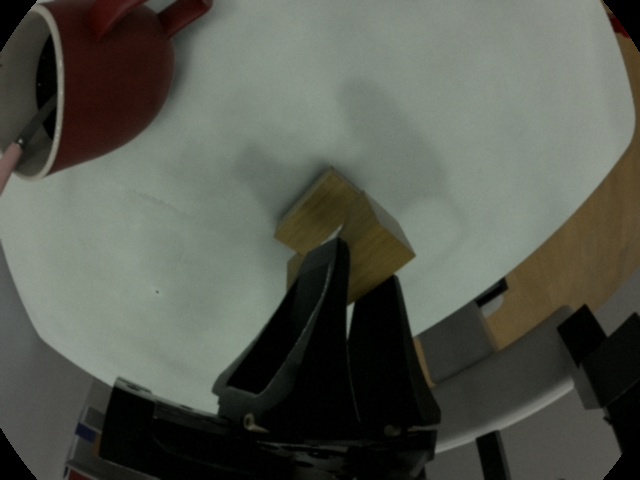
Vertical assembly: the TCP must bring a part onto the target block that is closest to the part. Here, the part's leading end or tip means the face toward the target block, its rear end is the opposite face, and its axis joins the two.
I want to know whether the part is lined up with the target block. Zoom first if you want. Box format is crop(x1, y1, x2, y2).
crop(240, 50, 480, 290)
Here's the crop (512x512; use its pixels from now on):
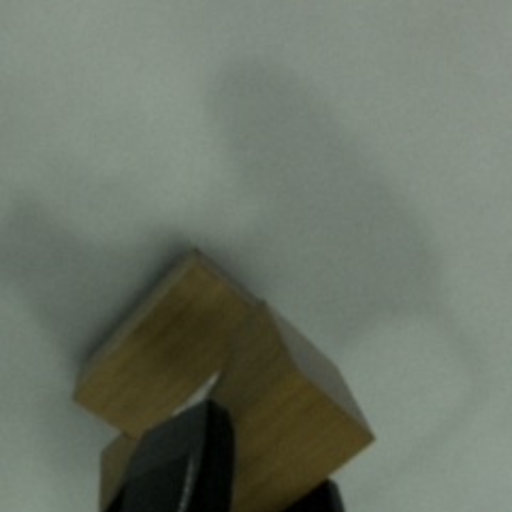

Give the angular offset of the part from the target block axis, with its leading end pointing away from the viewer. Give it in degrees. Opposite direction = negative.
-2.3

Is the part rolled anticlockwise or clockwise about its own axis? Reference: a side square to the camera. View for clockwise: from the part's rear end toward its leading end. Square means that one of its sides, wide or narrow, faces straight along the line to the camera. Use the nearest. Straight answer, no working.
Anticlockwise

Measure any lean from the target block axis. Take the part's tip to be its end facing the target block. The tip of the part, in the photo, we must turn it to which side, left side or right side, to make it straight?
right

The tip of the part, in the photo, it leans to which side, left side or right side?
left
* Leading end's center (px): (216, 410)
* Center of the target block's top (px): (166, 363)
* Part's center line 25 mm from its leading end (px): (232, 482)
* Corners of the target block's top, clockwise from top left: (197, 261), (272, 324), (140, 446), (68, 400)
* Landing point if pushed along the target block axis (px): (209, 359)
